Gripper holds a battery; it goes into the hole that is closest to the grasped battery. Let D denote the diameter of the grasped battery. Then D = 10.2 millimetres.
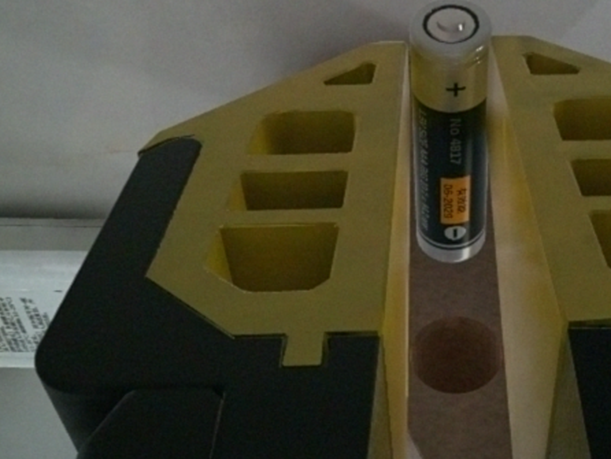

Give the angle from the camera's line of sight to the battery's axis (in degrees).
36

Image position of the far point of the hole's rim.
[453, 316]

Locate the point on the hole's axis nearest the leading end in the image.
[449, 221]

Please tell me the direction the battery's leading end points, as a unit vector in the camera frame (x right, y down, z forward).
[0.05, 0.68, 0.73]

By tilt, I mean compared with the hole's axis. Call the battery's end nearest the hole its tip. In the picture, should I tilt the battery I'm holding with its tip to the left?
No

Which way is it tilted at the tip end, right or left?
left

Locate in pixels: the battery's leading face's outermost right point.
[485, 236]

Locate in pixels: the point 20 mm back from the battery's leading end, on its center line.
[450, 150]

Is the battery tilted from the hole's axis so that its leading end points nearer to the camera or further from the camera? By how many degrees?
5 degrees further

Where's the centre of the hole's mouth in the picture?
[455, 354]

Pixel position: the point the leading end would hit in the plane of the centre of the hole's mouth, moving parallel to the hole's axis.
[457, 369]

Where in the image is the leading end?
[450, 237]

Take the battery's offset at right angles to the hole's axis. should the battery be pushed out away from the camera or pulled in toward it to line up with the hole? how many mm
pushed out away from the camera, 3.2 mm

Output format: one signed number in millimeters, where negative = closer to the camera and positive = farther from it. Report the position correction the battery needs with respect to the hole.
3.2
